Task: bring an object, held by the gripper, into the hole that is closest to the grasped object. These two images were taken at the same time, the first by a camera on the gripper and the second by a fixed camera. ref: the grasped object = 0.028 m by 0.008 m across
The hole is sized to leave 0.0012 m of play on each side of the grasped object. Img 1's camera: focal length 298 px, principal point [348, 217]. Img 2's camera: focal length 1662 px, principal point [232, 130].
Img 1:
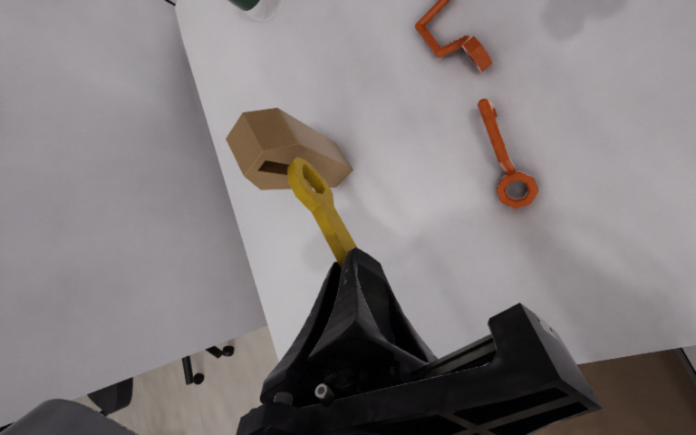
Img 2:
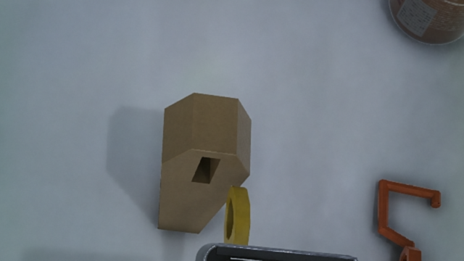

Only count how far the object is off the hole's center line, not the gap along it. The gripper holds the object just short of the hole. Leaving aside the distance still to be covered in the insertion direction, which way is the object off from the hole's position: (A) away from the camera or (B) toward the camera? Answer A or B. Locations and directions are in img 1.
B
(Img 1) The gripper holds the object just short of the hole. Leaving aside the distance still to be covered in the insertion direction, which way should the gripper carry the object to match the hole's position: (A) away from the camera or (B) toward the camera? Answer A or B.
A
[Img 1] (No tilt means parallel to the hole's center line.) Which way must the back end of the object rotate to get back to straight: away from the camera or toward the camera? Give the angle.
Away from the camera, 3°
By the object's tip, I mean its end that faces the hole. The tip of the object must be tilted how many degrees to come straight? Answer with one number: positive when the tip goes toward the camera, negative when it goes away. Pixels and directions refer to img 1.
+3°
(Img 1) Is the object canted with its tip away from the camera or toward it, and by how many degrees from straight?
Tip away from the camera, 3°
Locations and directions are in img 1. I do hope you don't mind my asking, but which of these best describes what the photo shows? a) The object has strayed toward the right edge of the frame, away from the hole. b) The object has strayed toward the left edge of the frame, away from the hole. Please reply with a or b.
a
